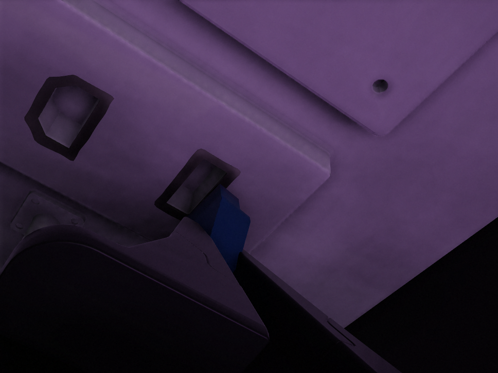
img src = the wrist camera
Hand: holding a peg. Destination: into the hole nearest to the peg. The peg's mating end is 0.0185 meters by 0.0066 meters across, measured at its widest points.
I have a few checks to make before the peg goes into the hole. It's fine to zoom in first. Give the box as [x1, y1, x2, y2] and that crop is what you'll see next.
[140, 130, 280, 270]
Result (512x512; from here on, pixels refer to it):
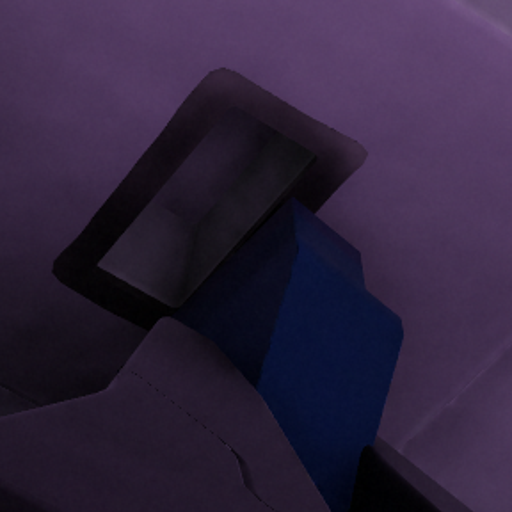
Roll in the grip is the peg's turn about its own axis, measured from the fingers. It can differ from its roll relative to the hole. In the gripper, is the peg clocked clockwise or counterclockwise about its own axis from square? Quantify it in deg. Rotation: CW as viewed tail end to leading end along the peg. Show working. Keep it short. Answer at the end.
Across its leading end, its midline runs from [202, 285] to [272, 339]
Square in the fingers, that would run from [198, 289] to [276, 334]
So it's rolled about 8° clockwise
Final answer: 8° clockwise
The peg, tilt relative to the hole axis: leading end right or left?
Left
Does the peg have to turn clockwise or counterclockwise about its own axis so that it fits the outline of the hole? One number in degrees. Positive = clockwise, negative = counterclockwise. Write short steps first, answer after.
Across its leading end, its midline runs from [202, 285] to [272, 339]
Matched to the hole, that would run from [198, 289] to [276, 334]
So it's rolled about 8° clockwise
Final answer: -8
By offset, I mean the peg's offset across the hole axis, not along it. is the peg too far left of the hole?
no
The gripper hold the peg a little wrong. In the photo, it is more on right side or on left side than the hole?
Right side
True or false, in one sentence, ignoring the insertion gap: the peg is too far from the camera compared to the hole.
True, it is too far from the camera.
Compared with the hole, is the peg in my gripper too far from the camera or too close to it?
It's too far from the camera.
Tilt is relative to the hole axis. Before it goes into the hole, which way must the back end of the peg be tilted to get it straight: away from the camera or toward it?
The back end must be tilted 14° away from the camera.
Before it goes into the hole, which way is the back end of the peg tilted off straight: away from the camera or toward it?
The back end is tilted 14° toward the camera.
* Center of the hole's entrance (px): [202, 215]
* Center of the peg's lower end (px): [237, 312]
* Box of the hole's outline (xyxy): [88, 102, 322, 319]
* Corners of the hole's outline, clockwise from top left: [232, 102], [322, 157], [174, 319], [88, 271]
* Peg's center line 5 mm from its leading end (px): [239, 347]
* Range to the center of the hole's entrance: 15.5 cm
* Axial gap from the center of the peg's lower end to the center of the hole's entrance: 5.5 mm
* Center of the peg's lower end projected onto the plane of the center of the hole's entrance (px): [246, 261]
